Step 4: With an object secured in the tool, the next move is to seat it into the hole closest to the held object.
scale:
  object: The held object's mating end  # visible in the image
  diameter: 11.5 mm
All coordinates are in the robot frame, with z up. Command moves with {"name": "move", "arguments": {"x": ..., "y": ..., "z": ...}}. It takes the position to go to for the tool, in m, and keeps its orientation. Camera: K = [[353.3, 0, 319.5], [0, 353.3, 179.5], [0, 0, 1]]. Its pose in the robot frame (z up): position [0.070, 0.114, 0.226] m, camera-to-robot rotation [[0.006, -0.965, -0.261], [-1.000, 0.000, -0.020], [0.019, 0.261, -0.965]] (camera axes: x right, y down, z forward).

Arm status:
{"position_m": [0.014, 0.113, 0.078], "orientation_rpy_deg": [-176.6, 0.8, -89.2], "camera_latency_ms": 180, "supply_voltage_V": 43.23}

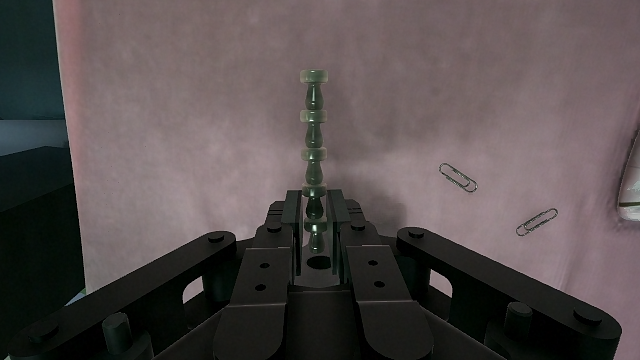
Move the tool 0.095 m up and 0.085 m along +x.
{"name": "move", "arguments": {"x": 0.099, "y": 0.113, "z": 0.173}}
